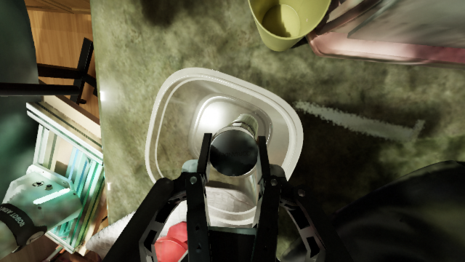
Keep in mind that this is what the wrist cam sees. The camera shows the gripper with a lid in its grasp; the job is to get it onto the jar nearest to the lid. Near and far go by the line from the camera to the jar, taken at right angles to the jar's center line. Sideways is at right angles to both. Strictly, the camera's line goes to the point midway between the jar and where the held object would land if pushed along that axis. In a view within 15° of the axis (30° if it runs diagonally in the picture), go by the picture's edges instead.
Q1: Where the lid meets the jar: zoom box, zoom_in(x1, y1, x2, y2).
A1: zoom_in(180, 80, 280, 180)
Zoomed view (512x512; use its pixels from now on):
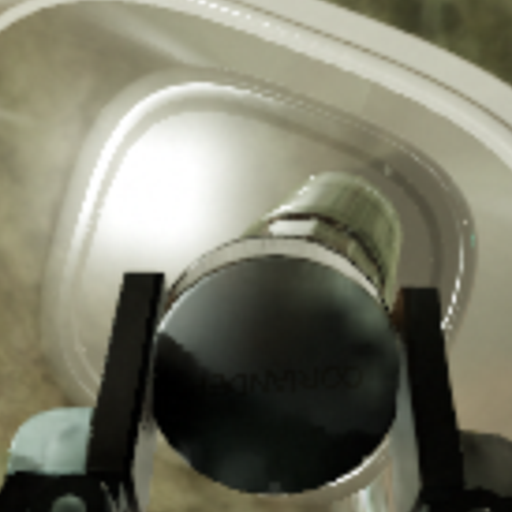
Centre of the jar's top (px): (294, 308)
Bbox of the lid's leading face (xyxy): [153, 232, 395, 460]
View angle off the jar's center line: 19 degrees

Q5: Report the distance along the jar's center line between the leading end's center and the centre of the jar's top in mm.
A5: Can't tell exactly at this size: roughly 30 to 49 mm. A closer look would settle it.
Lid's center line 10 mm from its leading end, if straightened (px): (262, 370)
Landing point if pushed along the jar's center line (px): (302, 300)

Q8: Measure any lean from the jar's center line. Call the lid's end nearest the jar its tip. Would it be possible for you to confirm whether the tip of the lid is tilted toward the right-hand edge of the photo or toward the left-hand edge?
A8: It is tilted toward the left-hand edge.

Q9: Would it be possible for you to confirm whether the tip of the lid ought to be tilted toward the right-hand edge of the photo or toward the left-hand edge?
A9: It ought to be tilted toward the right-hand edge.
